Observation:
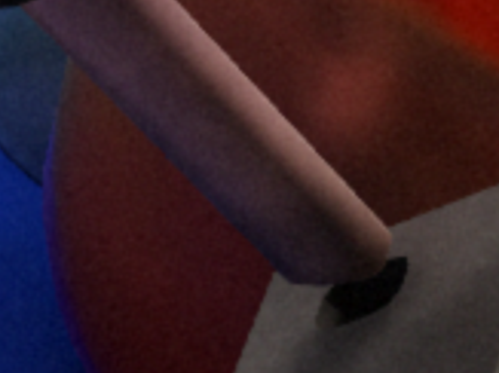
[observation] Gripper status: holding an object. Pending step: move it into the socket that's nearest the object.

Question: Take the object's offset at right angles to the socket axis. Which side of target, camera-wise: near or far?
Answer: Near.
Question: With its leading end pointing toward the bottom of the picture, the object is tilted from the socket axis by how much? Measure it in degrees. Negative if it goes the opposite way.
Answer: +8
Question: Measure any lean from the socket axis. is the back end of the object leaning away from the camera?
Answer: no
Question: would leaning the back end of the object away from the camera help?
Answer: yes
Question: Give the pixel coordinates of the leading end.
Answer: (348, 267)
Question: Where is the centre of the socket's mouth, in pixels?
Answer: (360, 293)
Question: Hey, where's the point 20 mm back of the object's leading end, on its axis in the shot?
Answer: (218, 130)
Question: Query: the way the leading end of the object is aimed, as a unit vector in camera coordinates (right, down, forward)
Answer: [0.61, 0.61, 0.50]
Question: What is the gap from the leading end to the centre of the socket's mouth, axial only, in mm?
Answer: 3.1
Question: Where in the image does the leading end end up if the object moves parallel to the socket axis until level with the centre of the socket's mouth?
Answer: (373, 286)
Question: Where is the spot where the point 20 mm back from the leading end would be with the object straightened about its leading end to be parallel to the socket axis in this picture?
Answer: (185, 145)
